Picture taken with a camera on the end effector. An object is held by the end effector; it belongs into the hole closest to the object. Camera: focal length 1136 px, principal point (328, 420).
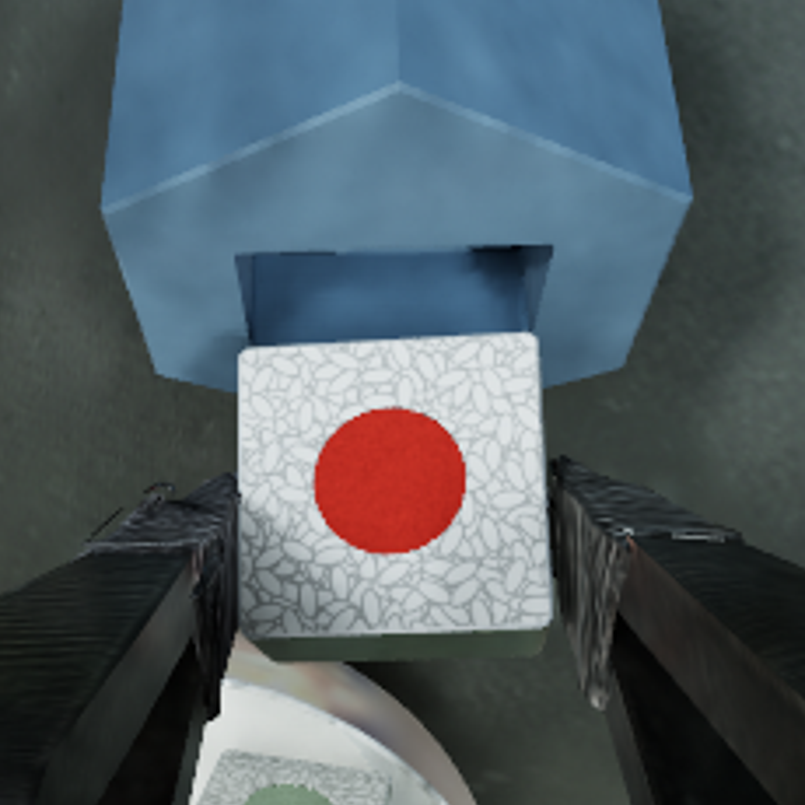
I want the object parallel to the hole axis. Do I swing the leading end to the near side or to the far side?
far side
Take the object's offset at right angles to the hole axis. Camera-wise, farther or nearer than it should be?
Farther
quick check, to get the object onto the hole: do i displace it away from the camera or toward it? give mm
toward the camera, 5.2 mm
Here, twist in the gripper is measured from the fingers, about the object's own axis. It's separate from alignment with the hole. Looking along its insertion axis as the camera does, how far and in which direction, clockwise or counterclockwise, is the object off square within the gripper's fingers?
It's 6° counterclockwise off square in the fingers.
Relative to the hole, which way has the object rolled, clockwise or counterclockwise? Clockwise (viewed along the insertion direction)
counterclockwise
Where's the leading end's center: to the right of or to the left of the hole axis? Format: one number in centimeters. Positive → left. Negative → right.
+0.03
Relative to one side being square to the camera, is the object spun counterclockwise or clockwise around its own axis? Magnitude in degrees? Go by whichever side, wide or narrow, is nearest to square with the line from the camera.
counterclockwise, 4°
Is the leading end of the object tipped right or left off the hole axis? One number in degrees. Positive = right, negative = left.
+1
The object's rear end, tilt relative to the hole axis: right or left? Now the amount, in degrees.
left, 1°
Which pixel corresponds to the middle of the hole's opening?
(391, 300)
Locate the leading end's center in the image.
(391, 371)
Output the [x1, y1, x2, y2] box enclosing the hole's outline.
[232, 244, 555, 348]
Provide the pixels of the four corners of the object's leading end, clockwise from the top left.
(236, 344), (538, 329), (530, 395), (266, 407)
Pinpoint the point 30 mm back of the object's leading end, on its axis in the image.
(395, 592)
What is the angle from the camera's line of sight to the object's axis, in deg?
67°
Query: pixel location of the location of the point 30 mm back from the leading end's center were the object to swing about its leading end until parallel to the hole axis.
(397, 585)
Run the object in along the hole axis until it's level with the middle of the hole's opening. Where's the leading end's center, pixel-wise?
(390, 320)
